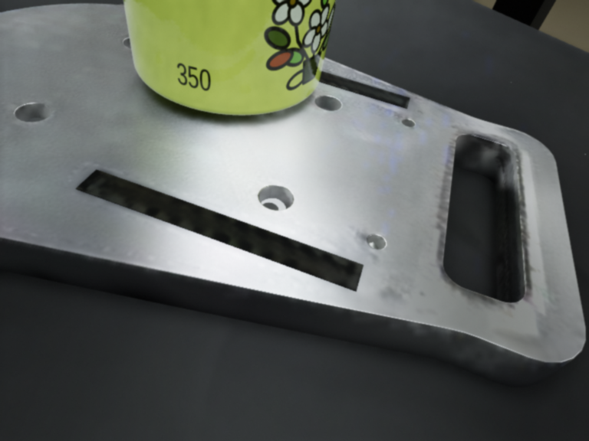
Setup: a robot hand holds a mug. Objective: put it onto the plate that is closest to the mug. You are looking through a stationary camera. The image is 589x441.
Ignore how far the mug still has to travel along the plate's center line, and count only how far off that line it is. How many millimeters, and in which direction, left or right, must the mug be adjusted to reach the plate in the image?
1.4 mm, right
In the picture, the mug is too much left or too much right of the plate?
Too much left
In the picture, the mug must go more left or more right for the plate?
More right
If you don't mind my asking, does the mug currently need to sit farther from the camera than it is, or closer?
closer
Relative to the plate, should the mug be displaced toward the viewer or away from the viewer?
Toward the viewer
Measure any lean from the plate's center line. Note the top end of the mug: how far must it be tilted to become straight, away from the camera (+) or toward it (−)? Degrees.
-2°
